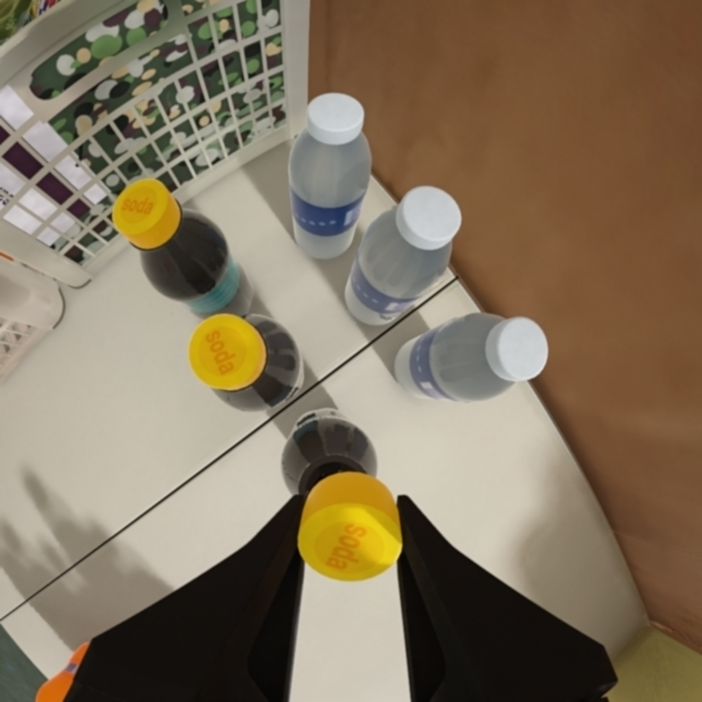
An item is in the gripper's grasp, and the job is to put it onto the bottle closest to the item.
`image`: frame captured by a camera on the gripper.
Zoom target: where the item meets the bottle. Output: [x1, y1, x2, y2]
[230, 400, 430, 600]
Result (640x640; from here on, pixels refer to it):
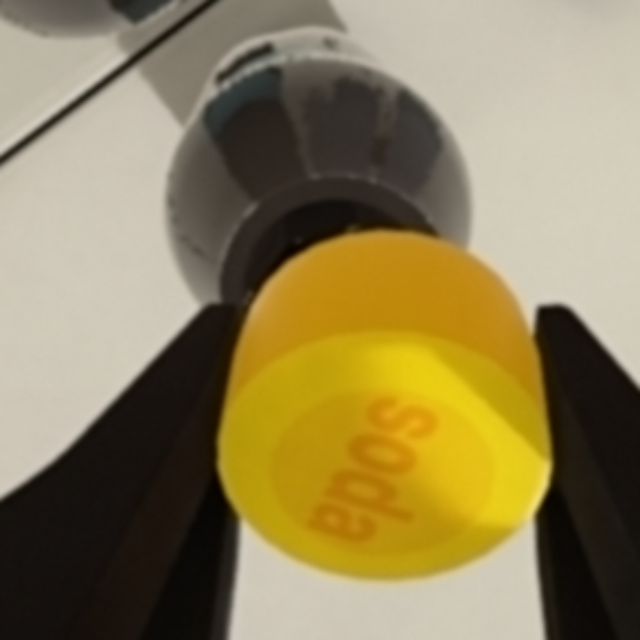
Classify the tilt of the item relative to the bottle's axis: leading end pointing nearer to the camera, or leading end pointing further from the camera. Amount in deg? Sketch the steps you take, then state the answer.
Leading end at (387, 356)
10 mm back along its center line: (385, 415)
If it were straight, that would be at (398, 392)
The difference has a component of 20.0 px further from the camera
At about 10.15 px/mm, that's 20.0 / 10.15 = 2.0 mm
Its rear end leans asin(2.0 / 10) = 12° that way, so its leading end points nearer to the camera
So: nearer, 12°
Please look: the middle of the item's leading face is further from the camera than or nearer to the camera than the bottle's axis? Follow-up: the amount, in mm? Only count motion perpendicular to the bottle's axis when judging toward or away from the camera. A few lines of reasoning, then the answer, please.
Leading end at (387, 356), bottle at (343, 322)
Gap along the axis ≈ 24.2 mm
Pushed straight on, it lands at (365, 288)
Its miss has a component of 28.0 px nearer to the camera
Scale that way ≈ 8.04 px/mm
Offset = 28.0 / 8.04 = 3.5 mm
So: nearer, 3.5 mm
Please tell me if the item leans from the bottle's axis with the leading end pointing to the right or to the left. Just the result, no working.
right
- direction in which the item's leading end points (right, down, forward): [0.01, -0.13, 0.99]
